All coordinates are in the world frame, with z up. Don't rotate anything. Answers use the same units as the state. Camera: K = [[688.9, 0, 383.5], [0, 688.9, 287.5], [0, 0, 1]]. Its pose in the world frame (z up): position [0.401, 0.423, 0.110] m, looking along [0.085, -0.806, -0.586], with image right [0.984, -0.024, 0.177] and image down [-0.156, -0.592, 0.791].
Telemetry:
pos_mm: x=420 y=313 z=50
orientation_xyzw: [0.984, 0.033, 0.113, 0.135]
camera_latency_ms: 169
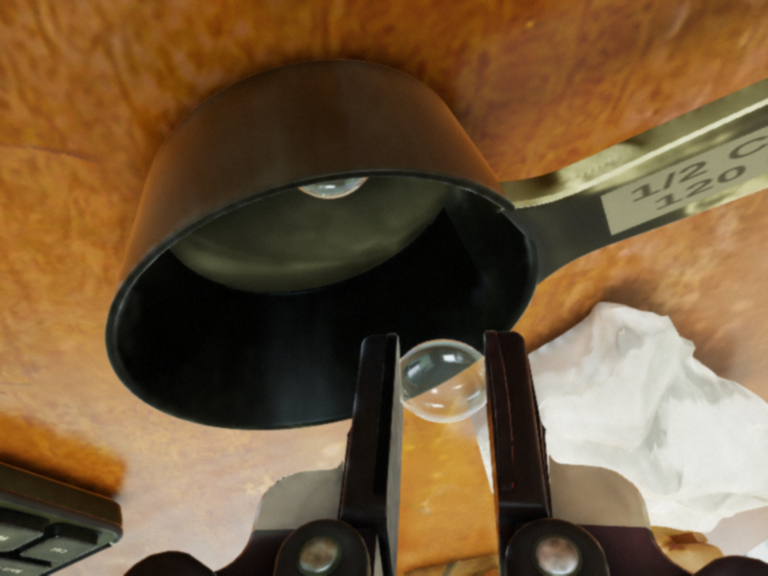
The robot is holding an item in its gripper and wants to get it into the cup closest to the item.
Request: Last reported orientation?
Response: [0.984, 0.033, 0.113, 0.135]
